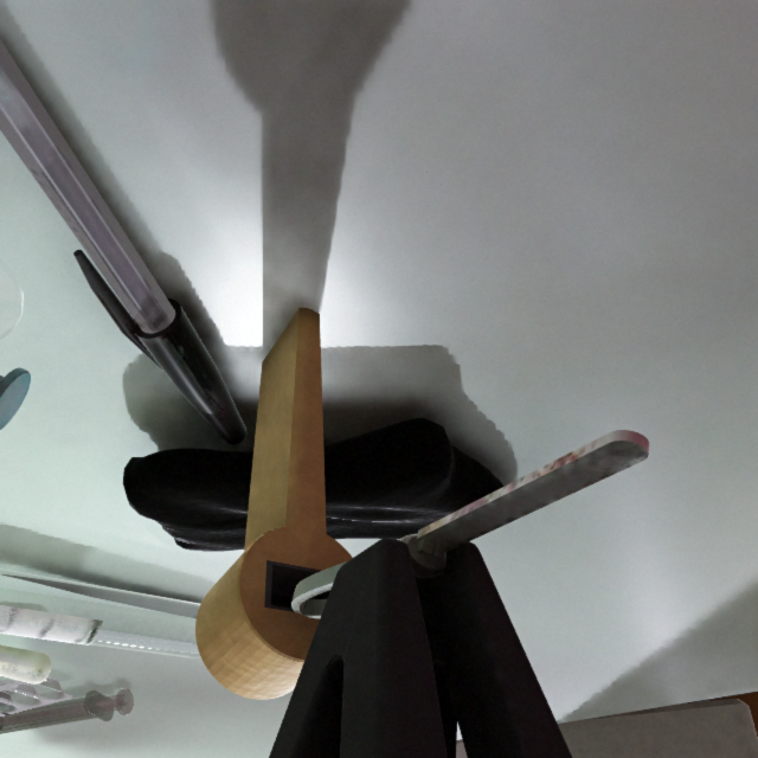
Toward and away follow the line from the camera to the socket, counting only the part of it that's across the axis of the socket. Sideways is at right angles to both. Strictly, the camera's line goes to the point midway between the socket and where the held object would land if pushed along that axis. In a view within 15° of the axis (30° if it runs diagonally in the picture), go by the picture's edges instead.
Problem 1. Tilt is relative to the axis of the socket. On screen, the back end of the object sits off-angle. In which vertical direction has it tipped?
Down

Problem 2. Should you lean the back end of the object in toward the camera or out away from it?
away

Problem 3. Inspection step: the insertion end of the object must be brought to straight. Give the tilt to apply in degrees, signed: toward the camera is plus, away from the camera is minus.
8°

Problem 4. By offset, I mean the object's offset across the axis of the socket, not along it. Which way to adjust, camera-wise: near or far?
Far.

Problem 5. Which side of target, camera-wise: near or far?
Near.

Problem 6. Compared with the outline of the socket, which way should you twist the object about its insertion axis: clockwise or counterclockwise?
Twist it counterclockwise.

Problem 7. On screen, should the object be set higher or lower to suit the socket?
higher

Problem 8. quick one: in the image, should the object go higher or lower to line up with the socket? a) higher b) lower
a

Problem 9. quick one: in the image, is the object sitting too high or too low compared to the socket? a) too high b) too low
b

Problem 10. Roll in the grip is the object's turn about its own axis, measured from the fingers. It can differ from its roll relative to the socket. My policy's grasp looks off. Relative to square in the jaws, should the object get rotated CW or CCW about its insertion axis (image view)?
CCW

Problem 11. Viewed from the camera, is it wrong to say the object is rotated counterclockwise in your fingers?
Yes

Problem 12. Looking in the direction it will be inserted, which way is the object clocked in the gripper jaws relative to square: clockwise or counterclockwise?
Clockwise
